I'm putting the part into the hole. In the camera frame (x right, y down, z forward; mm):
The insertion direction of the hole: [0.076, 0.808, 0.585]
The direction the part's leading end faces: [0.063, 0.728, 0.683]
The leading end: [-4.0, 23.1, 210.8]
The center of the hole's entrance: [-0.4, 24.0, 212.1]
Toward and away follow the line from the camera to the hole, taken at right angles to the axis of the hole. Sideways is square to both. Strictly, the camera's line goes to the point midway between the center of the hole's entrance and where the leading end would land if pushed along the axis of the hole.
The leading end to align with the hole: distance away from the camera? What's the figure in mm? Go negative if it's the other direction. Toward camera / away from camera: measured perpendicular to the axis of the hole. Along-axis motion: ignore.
+0.2

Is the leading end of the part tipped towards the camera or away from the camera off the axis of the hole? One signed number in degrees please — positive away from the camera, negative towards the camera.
+7.3

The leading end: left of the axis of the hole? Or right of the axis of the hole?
Left
